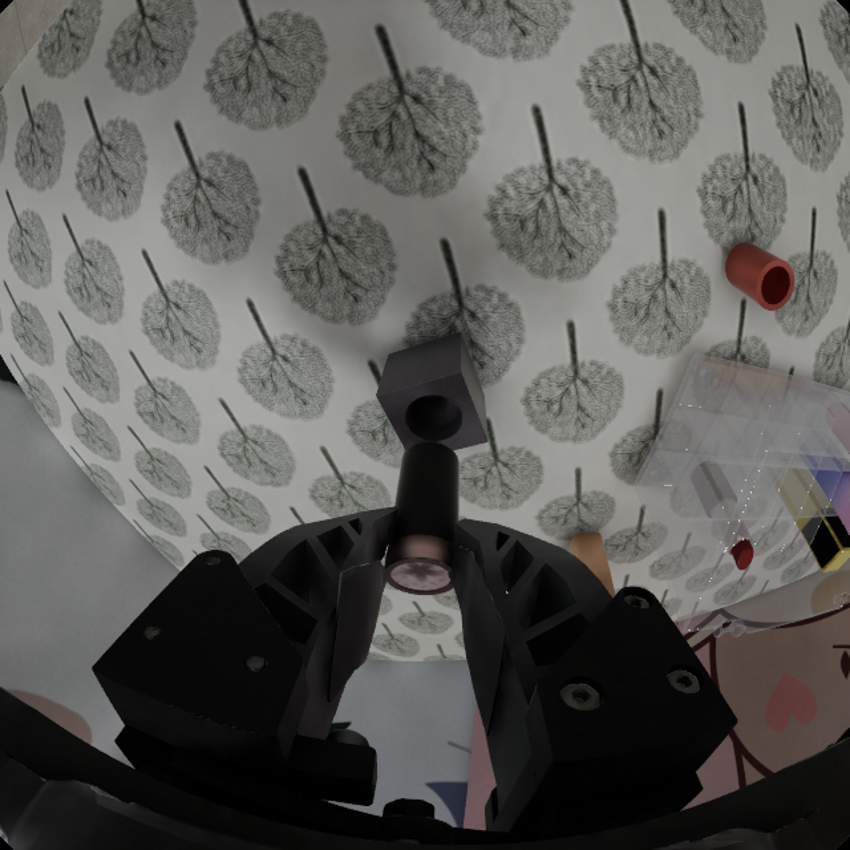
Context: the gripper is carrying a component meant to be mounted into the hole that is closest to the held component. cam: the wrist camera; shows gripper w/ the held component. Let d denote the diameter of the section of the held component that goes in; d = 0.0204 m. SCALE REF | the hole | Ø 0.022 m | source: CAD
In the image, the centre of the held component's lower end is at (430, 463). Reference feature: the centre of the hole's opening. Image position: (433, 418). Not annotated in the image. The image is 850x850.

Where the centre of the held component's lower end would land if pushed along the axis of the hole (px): (433, 428)

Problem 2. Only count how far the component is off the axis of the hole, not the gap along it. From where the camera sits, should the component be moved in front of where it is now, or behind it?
in front

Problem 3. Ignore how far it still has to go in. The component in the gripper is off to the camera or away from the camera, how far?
Away from the camera, 4.6 mm.
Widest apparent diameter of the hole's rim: 58 px
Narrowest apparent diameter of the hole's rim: 45 px
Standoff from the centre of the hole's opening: 19.9 mm
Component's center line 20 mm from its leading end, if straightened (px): (426, 507)
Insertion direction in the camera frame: [0.07, -0.62, 0.78]
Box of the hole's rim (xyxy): [405, 395, 462, 440]

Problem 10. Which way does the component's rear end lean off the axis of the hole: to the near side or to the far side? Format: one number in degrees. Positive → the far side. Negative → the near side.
0
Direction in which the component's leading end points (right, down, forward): [0.06, -0.63, 0.78]
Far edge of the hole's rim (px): (431, 440)
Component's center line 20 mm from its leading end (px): (426, 507)
